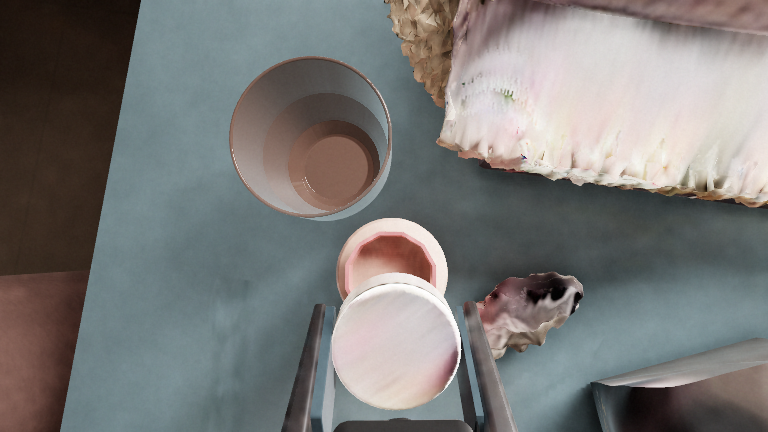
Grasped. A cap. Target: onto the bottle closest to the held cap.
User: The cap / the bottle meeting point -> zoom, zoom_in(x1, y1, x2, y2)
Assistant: zoom_in(250, 132, 550, 432)
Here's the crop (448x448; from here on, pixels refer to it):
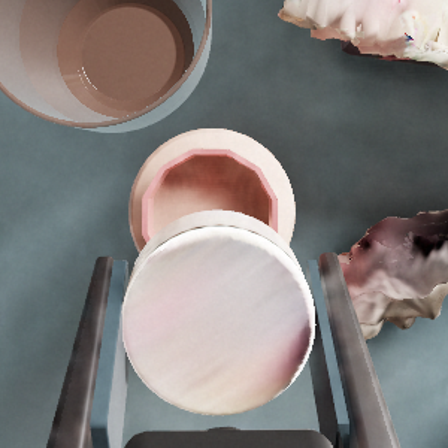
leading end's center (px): (216, 293)
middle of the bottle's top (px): (210, 216)
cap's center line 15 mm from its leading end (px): (218, 318)
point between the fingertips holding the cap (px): (216, 292)
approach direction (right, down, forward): [0.04, 0.07, 1.00]
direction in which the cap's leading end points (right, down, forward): [0.00, -0.13, 0.99]

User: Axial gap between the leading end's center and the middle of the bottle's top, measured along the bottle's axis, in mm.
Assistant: Can't tell exactly when looking along the axis: probably 4 to 23 mm. A look from the side would settle it.
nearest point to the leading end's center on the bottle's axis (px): (209, 219)
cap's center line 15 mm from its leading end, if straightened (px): (215, 305)
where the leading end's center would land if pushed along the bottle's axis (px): (217, 286)

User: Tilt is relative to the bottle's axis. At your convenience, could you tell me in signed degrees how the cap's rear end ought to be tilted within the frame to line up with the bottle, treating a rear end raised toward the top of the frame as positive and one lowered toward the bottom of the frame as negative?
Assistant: +11°

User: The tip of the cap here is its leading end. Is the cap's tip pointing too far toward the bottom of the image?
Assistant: No

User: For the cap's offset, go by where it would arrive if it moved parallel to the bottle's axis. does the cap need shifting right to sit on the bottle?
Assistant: no

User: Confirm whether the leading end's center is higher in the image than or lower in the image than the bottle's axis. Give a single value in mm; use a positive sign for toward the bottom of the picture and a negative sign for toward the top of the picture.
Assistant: 17.4

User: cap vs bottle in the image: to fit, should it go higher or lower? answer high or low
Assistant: high
